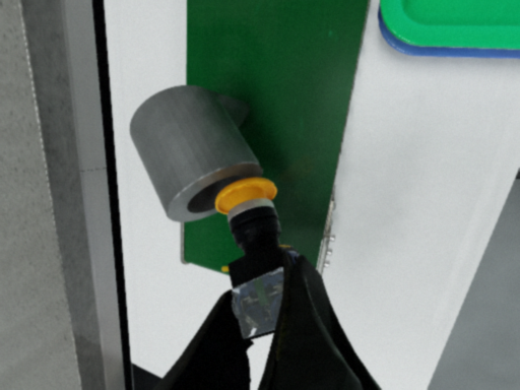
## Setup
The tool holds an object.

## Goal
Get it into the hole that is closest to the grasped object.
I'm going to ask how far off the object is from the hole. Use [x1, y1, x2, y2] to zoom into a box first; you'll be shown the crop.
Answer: [150, 140, 350, 340]
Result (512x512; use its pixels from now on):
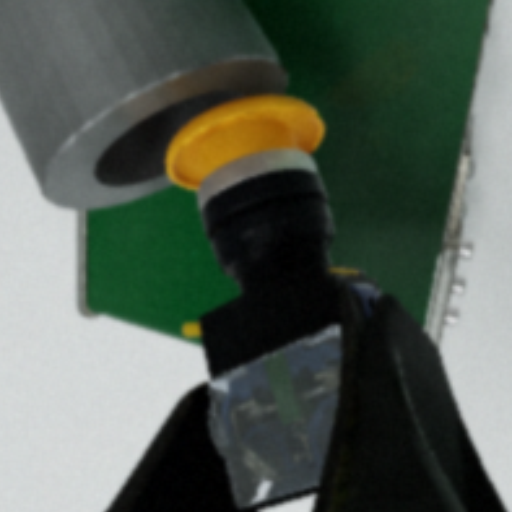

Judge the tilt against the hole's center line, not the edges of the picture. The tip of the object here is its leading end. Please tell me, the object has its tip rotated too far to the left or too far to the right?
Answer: Too far to the right.

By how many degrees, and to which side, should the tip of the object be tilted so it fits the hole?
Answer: 12° to the left

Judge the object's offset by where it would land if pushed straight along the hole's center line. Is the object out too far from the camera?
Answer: Yes

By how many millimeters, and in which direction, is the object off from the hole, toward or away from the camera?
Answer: 4.9 mm away from the camera

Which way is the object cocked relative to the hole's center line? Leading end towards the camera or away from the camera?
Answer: Away

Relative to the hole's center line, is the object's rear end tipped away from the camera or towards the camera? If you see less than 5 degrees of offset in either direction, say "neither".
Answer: Towards

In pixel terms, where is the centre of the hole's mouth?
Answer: (174, 141)

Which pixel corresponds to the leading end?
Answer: (241, 133)

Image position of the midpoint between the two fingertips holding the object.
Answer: (315, 359)

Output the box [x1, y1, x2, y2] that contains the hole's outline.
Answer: [94, 90, 248, 186]

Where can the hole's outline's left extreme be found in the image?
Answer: (99, 182)

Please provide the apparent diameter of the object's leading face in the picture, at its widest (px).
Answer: 147 px

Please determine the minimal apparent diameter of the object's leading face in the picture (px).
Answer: 71 px

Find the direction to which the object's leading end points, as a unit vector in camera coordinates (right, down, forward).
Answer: [-0.29, -0.85, 0.45]

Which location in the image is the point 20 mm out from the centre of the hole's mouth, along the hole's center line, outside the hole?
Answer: (215, 215)

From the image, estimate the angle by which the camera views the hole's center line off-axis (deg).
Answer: 69 degrees

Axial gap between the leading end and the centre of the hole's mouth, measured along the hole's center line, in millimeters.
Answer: 4.6 mm

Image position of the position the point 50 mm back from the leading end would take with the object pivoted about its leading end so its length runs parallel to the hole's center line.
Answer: (352, 322)

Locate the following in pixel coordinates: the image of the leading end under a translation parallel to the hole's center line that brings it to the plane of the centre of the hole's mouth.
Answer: (232, 117)
